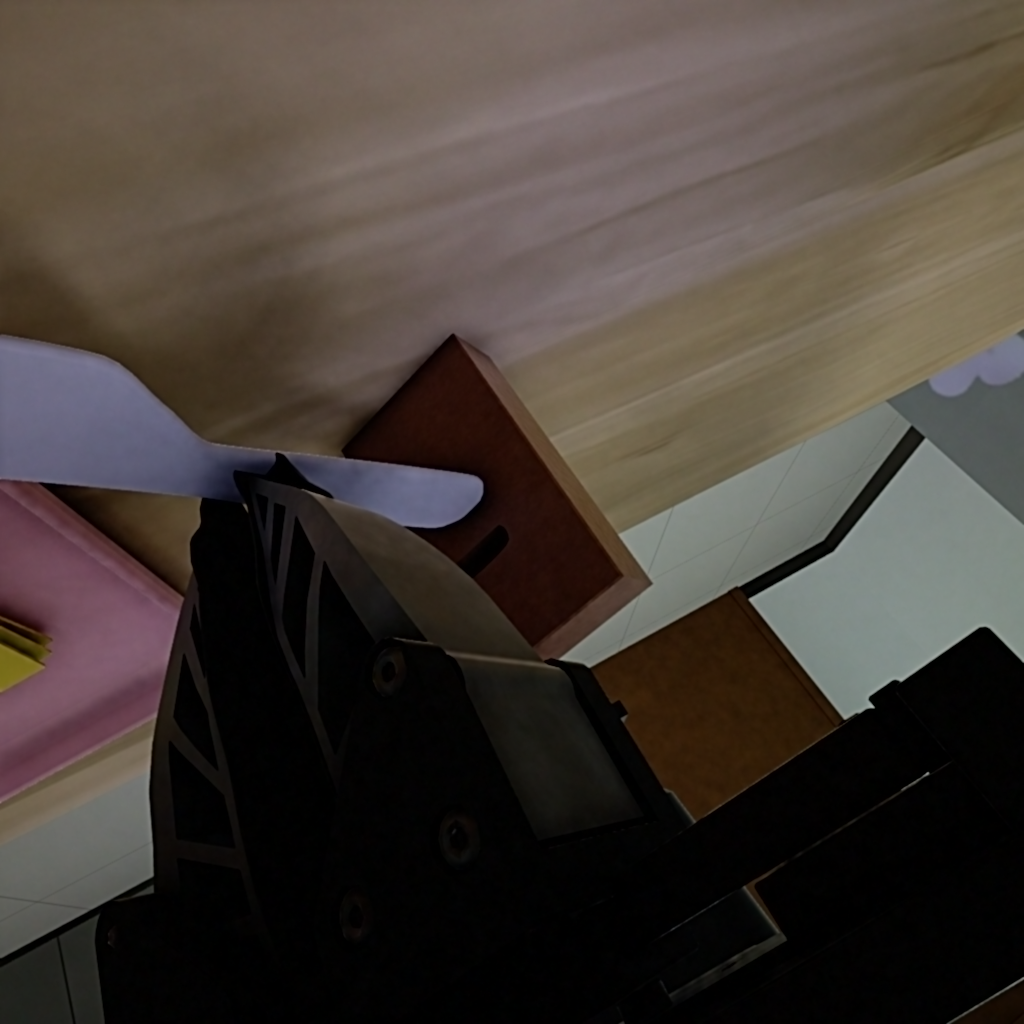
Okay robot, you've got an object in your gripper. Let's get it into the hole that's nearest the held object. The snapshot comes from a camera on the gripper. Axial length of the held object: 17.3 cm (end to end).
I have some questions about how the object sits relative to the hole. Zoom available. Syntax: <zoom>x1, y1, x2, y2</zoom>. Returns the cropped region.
<zoom>260, 390, 570, 700</zoom>
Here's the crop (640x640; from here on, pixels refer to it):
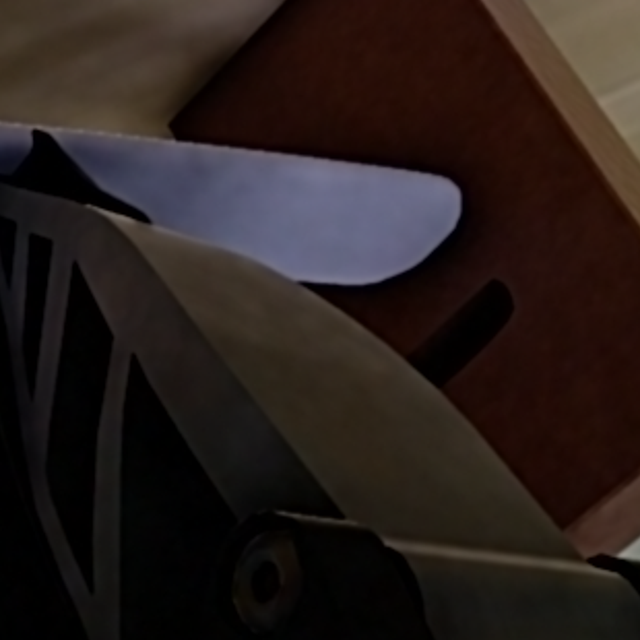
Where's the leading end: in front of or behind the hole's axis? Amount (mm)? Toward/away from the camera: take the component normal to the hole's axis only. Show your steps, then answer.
Leading end at (433, 241), hole at (447, 350)
Gap along the axis ≈ 2.3 mm
Pushed straight in, it lands at (443, 244)
Its miss has a component of 31.0 px away from the viewer
Scale that way ≈ 6.14 px/mm
Offset = 31.0 / 6.14 = 5.0 mm
Final answer: 5.0 mm behind
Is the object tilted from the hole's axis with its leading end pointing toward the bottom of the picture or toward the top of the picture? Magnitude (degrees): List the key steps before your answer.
Leading end at (433, 241)
50 mm back along its center line: (176, 200)
If it were straight, that would be at (160, 154)
The difference has a component of 40.3 px toward the bottom of the picture
At about 9.66 px/mm, that's 40.3 / 9.66 = 4.2 mm
Its back end leans asin(4.2 / 50) = 5° that way, so its leading end points toward the top of the picture
Final answer: 5 degrees up
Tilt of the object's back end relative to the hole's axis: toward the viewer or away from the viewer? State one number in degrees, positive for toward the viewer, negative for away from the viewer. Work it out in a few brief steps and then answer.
If it were straight, the object would be seen about 37° from end-on
It's seen about 32° from end-on
Its back end leans 37 - 32 = 5° toward the viewer, so its leading end points away from the viewer
Final answer: +5
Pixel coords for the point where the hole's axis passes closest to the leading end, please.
(437, 348)
